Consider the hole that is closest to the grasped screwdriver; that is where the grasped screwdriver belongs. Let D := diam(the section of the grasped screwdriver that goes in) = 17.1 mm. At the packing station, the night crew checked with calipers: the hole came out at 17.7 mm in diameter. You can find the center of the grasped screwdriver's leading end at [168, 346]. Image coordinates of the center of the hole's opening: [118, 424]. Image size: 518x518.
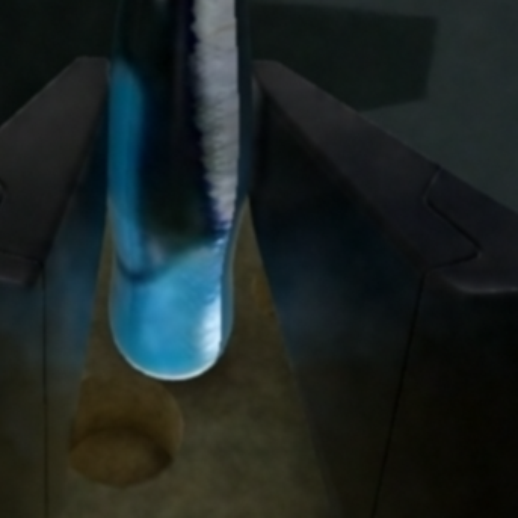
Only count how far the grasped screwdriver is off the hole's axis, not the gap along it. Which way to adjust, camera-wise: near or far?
Near.
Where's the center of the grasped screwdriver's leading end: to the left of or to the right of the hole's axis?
Right
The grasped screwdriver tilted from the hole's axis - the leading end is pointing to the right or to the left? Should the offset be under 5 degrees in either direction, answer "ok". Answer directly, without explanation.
ok
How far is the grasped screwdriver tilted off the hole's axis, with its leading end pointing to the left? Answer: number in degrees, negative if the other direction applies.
1
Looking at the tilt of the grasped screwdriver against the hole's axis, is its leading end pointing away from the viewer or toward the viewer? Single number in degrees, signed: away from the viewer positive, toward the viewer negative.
-4
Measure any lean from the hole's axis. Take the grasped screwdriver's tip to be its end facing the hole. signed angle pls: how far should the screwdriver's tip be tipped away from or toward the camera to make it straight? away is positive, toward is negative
+4°
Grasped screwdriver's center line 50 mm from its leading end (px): [184, 22]
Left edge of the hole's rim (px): [54, 422]
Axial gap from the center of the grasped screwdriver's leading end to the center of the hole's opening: 7.2 mm
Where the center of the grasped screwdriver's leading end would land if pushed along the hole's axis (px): [168, 382]
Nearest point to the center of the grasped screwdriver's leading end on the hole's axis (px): [118, 387]
